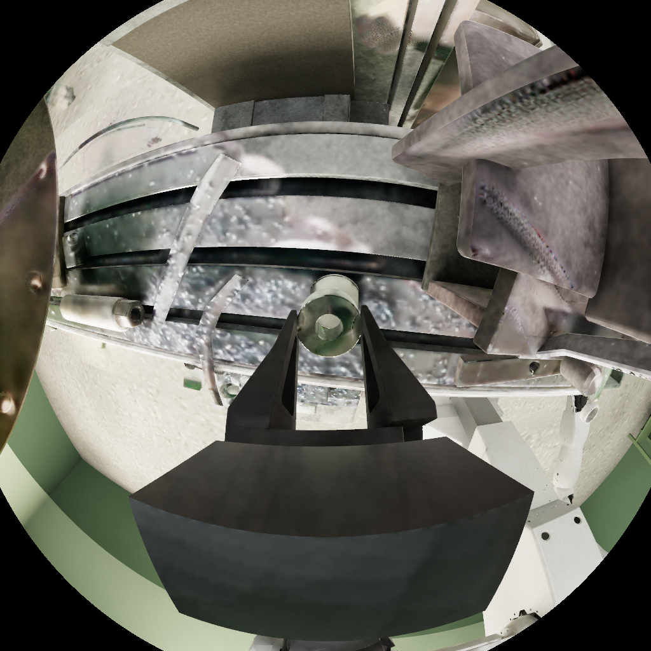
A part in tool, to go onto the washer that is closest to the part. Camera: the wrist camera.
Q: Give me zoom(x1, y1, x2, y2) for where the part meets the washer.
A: zoom(270, 210, 400, 340)
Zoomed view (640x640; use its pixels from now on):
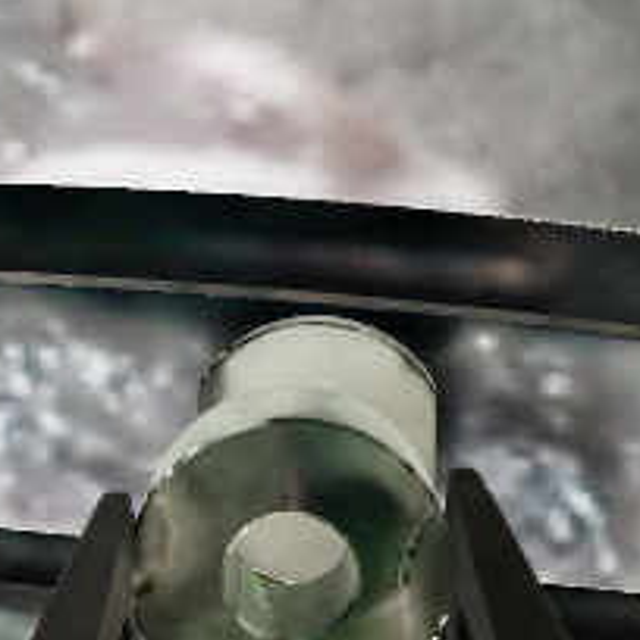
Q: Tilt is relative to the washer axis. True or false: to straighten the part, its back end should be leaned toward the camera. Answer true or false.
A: false
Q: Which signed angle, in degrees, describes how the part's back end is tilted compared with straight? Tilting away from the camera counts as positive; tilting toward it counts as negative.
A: -3°
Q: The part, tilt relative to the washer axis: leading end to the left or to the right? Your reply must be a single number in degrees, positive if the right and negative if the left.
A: -5
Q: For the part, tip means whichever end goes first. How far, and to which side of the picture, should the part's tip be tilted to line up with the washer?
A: 5° to the right
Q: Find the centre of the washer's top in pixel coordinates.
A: x=315, y=459
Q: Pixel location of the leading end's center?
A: x=290, y=528
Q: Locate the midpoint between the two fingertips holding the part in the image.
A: x=289, y=506
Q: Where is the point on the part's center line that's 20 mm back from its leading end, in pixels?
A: x=290, y=577
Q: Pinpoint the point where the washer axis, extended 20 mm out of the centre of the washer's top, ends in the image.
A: x=304, y=494
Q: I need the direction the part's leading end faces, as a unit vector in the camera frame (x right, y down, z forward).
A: [0.02, -0.33, 0.94]
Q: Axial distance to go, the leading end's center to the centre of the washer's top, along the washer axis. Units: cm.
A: 3.67 cm
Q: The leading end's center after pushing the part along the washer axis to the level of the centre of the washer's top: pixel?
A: x=314, y=456
